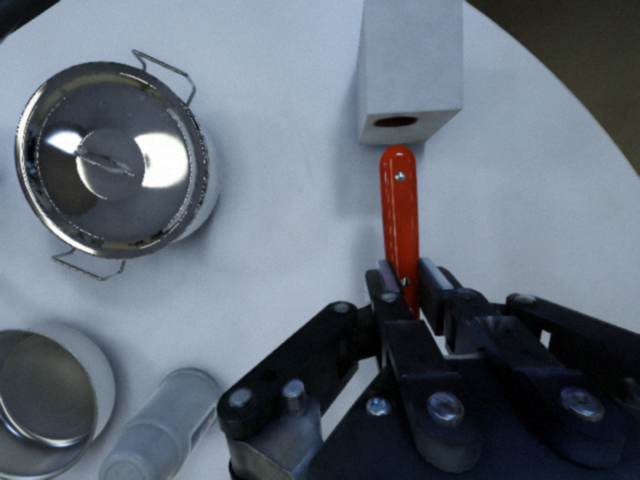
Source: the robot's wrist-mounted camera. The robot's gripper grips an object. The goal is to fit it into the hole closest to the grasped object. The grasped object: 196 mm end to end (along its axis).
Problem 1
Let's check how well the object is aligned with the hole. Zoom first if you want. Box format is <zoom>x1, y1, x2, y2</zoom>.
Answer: <zoom>320, 100, 500, 280</zoom>
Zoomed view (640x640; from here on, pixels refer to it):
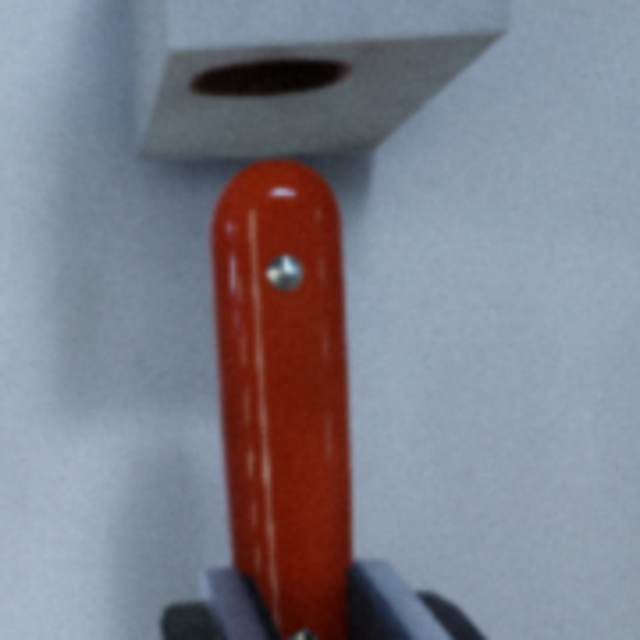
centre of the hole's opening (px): (268, 78)
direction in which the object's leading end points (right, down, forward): [-0.05, -1.00, -0.01]
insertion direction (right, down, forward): [-0.04, -1.00, -0.06]
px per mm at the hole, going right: 7.3
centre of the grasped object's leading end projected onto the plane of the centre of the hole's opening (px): (268, 72)
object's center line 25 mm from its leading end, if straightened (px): (274, 341)
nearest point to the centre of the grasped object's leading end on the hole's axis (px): (270, 165)

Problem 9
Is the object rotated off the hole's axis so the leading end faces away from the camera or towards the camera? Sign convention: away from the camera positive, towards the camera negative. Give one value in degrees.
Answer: 2

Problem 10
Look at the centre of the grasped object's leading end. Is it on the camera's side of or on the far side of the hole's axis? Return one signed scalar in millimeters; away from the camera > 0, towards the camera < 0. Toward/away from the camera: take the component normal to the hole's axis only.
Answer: -3.0

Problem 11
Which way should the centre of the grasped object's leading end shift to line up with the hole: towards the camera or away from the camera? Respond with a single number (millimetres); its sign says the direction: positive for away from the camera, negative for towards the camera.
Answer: 3.0

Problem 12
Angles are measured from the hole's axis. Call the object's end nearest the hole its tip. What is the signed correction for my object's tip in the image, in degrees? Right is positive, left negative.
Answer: 2°

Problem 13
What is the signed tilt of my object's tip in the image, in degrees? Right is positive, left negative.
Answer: -2°
